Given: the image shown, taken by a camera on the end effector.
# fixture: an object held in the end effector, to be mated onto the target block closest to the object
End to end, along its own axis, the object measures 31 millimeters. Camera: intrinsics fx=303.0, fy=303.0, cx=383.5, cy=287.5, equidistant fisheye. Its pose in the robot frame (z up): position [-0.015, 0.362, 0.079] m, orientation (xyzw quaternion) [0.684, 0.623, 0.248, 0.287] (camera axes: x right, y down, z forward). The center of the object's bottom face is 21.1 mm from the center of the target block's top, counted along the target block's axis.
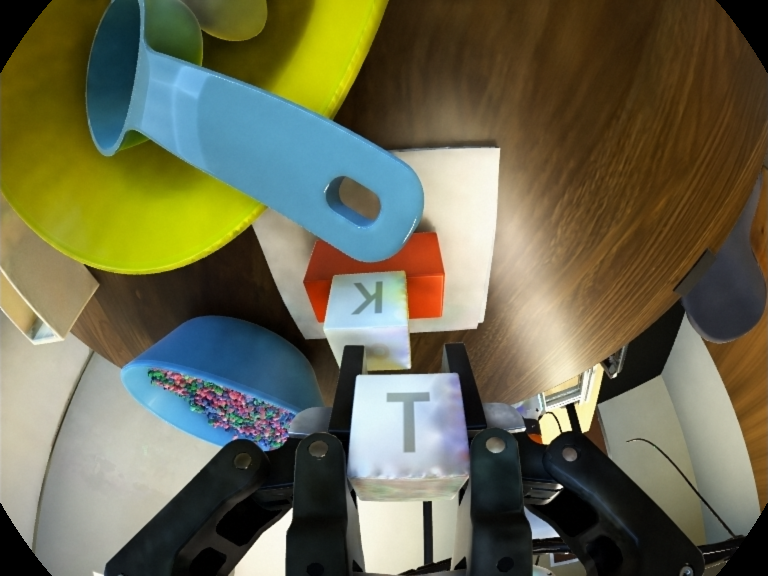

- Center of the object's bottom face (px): (406, 399)
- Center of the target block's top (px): (370, 352)
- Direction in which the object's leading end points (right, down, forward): [0.03, -0.62, 0.79]
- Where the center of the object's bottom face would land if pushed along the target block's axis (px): (405, 345)
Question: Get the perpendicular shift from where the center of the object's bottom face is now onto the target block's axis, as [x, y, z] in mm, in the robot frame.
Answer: [3.2, -13.0, 0.0]
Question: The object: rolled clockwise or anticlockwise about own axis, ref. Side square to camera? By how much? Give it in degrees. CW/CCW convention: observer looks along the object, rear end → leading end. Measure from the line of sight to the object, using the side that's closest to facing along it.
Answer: Clockwise, 1.7°
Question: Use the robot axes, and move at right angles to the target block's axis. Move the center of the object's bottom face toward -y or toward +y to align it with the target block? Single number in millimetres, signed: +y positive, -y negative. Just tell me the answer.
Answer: -13.0
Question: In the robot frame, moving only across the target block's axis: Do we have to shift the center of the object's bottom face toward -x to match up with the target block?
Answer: No
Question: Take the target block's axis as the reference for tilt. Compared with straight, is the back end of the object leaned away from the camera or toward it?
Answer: Toward the camera
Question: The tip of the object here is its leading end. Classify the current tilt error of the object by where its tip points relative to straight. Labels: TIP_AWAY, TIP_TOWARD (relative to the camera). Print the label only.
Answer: TIP_AWAY
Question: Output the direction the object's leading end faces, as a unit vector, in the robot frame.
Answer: [0.11, 0.00, -0.99]
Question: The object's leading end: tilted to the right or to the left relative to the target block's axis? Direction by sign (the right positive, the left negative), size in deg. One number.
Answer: +0.7
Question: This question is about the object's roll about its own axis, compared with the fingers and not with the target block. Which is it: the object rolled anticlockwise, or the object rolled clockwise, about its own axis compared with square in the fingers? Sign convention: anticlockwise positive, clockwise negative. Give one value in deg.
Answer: -0.8
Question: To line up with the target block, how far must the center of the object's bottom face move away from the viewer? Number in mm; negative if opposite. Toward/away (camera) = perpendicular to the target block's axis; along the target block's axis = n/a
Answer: +4.5
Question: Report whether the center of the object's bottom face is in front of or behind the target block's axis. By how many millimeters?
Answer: In front, 4.5 mm
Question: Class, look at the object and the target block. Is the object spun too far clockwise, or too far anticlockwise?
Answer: clockwise
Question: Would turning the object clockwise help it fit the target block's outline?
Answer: No.
